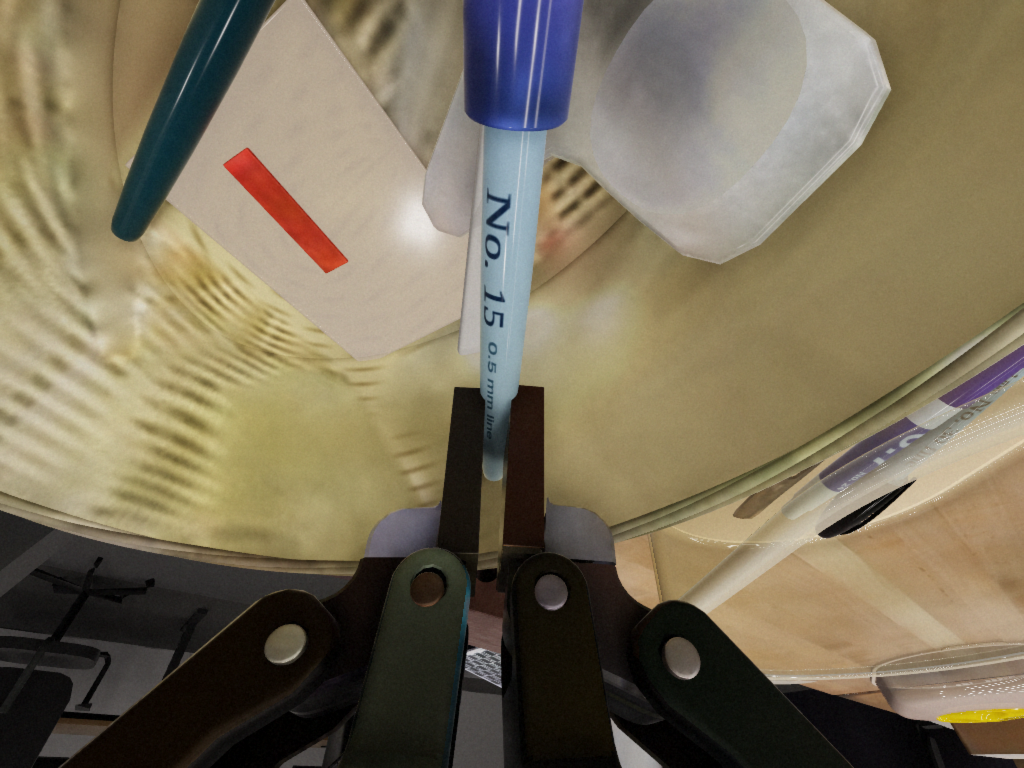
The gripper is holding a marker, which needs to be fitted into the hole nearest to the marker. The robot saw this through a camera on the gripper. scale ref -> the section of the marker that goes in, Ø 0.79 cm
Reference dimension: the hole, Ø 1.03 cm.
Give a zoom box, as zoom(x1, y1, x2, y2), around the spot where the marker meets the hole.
zoom(350, 350, 610, 610)
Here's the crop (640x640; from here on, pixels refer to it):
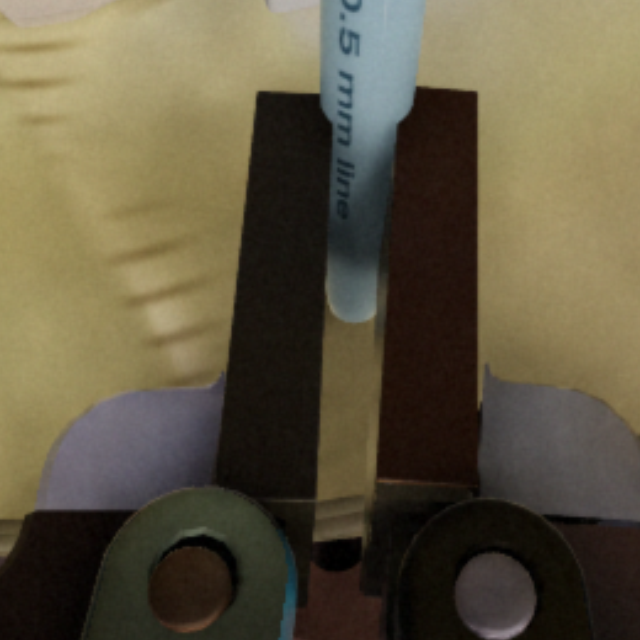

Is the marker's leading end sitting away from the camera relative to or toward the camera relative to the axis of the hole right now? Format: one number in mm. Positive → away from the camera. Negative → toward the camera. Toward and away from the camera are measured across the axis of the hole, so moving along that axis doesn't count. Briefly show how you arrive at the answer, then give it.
Leading end at (354, 304), hole at (336, 538)
Gap along the axis ≈ 73.5 mm
Pushed straight in, it lands at (331, 553)
Its miss has a component of 15.3 px toward the camera
Scale that way ≈ 6.46 px/mm
Offset = 15.3 / 6.46 = 2.4 mm
Final answer: -2.4

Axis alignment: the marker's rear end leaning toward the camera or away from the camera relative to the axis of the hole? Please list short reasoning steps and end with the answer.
If it were straight, the marker would be seen about 32° from end-on
It's seen about 34° from end-on
Its rear end leans 34 - 32 = 2° away from the camera, so its leading end points toward the camera
Final answer: away

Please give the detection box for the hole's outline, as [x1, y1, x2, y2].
[303, 506, 368, 572]

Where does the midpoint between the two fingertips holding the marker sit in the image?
(362, 168)

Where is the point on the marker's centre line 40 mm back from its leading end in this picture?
(372, 32)

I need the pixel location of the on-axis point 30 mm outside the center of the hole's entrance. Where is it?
(343, 457)

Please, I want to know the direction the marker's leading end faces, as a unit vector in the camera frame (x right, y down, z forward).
[-0.07, 0.70, 0.71]

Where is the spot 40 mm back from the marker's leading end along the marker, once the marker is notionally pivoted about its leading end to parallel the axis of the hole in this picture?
(377, 44)

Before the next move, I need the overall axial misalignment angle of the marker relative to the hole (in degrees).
2 deg
